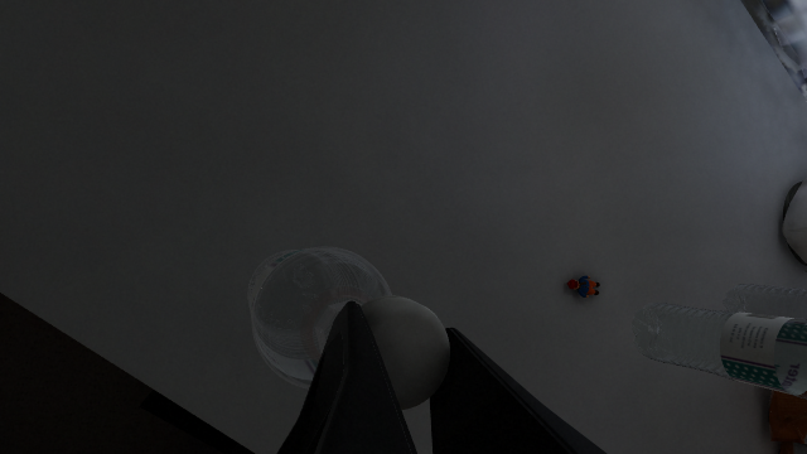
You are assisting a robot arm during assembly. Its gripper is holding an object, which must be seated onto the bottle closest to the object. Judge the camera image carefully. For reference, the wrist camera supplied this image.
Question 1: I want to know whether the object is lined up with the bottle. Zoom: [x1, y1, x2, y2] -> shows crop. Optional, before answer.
[310, 270, 470, 430]
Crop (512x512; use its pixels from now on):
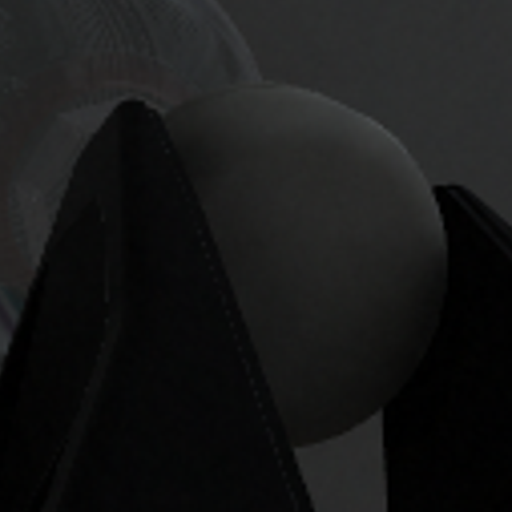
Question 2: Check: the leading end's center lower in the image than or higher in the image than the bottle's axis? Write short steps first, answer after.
Leading end at (252, 244), bottle at (135, 209)
Gap along the axis ≈ 33.1 mm
Pushed straight on, it lands at (151, 182)
Its miss has a component of 25.8 px up in the image
Scale that way ≈ 9.12 px/mm
Offset = 25.8 / 9.12 = 2.8 mm
Final answer: higher
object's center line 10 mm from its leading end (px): (290, 271)
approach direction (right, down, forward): [-0.37, 0.06, 0.93]
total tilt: 2°
